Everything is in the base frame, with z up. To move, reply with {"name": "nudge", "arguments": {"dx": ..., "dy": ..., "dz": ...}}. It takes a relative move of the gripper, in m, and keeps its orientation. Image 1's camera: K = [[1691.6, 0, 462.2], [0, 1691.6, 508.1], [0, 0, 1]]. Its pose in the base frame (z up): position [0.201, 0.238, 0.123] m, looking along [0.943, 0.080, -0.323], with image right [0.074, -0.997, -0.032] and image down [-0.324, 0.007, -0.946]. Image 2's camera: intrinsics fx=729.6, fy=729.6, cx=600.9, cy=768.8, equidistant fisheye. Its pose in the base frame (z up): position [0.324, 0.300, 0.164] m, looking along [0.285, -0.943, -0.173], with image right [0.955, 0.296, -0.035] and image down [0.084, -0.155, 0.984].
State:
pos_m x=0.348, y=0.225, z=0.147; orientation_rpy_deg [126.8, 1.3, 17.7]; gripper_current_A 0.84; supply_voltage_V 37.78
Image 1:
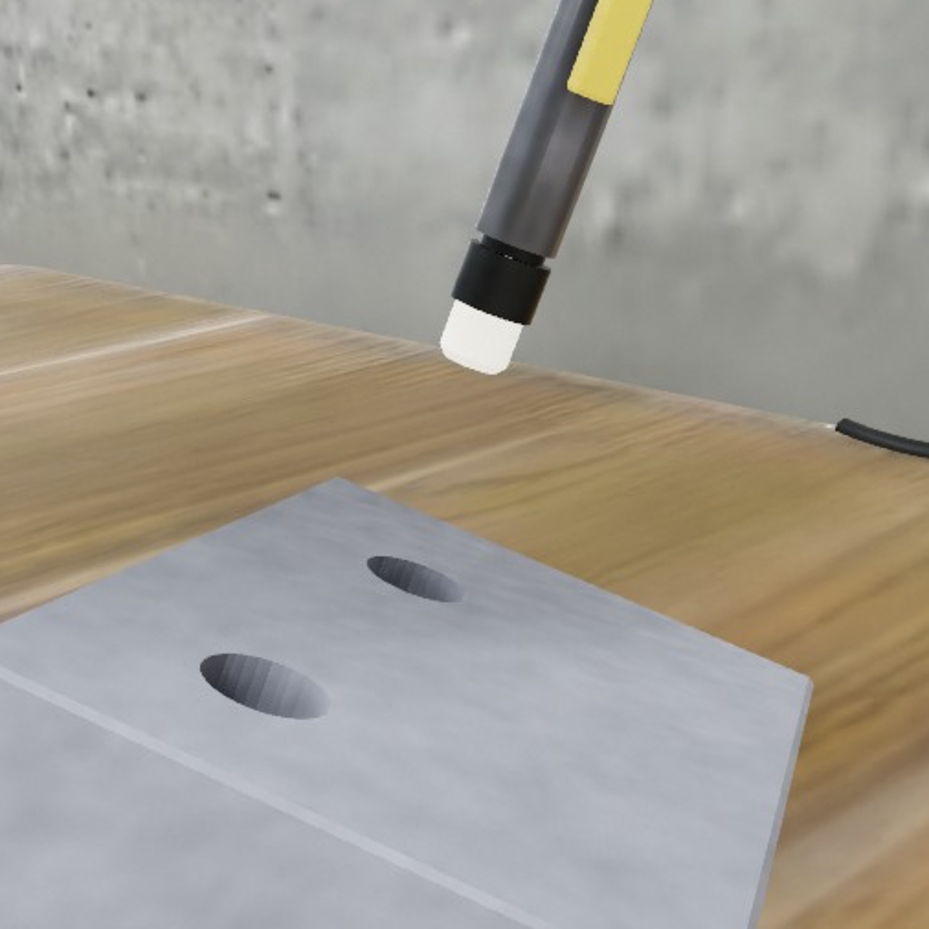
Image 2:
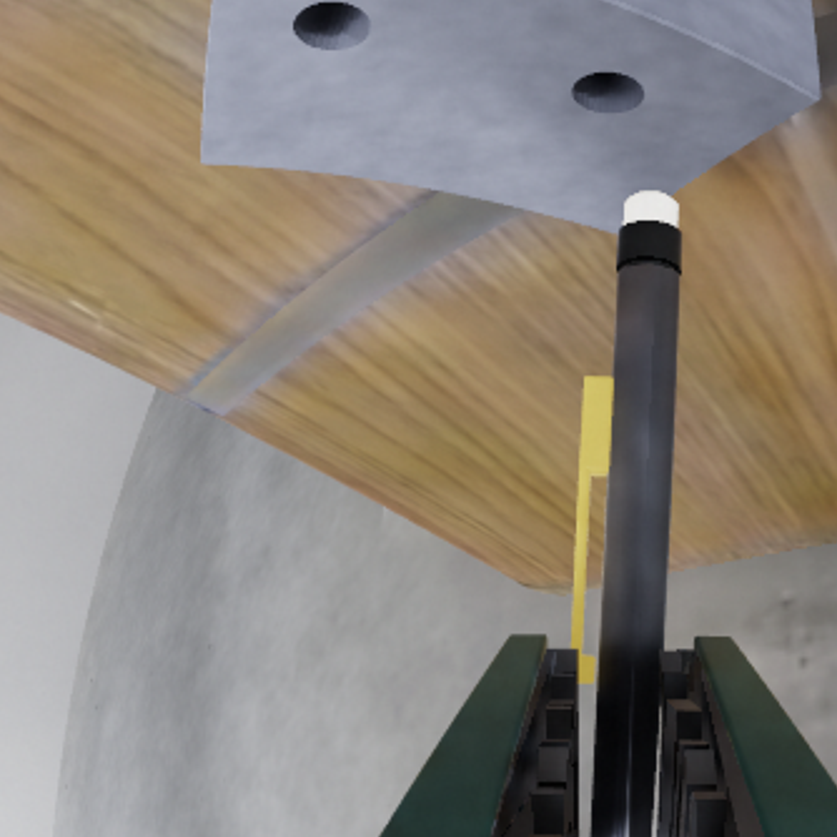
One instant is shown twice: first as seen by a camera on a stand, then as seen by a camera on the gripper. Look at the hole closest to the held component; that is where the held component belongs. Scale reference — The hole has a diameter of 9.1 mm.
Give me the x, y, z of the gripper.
x=0.348, y=0.225, z=0.147
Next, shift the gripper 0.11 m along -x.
{"name": "nudge", "arguments": {"dx": -0.110, "dy": 0.000, "dz": 0.000}}
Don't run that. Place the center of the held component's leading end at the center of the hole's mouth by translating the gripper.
{"name": "nudge", "arguments": {"dx": -0.007, "dy": 0.005, "dz": -0.017}}
